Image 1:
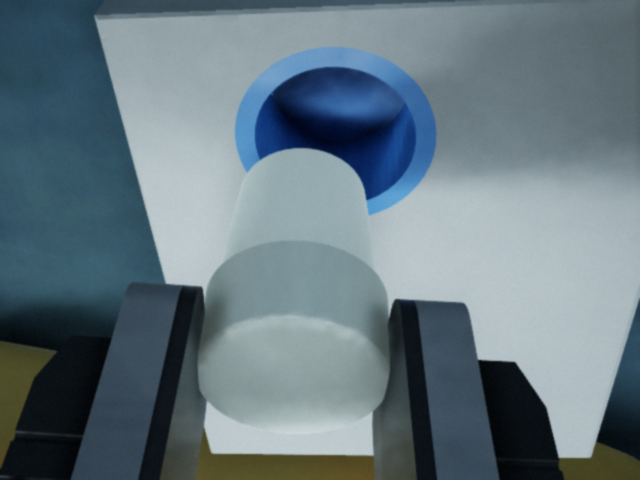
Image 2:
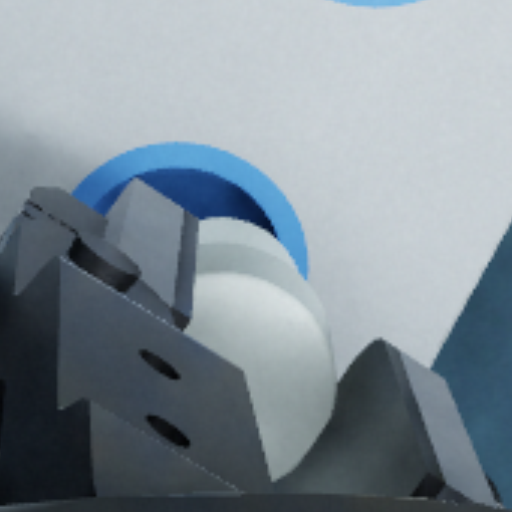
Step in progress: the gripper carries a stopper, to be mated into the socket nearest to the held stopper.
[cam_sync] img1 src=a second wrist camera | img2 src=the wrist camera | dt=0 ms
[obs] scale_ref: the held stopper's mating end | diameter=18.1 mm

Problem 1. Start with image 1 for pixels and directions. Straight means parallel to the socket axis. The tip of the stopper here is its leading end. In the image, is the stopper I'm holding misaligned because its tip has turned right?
No

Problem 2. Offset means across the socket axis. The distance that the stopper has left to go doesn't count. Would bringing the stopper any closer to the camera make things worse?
No

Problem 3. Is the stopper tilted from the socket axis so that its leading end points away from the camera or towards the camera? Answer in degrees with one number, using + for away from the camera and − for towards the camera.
-4

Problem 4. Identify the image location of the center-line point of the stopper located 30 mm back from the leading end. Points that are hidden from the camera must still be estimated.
(292, 383)

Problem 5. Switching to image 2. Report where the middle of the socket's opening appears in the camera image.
(177, 268)

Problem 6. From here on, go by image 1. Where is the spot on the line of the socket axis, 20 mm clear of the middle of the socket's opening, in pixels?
(328, 231)

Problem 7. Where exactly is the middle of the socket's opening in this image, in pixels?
(334, 140)

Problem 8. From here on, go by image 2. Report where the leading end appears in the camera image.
(221, 294)

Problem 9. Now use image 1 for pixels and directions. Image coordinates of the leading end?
(302, 195)

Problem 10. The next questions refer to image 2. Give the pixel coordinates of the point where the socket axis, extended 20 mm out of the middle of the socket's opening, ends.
(172, 335)

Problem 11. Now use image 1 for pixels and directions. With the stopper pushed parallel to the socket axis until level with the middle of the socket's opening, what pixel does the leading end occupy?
(307, 156)

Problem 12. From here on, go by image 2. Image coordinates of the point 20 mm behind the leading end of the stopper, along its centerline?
(220, 352)

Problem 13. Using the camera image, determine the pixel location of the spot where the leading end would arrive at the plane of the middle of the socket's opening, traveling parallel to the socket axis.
(221, 264)

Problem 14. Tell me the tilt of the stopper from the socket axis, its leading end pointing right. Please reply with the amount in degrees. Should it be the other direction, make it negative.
0

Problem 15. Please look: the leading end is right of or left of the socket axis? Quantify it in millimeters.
Right, 5 mm

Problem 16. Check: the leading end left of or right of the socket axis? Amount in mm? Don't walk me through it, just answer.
Right, 5 mm
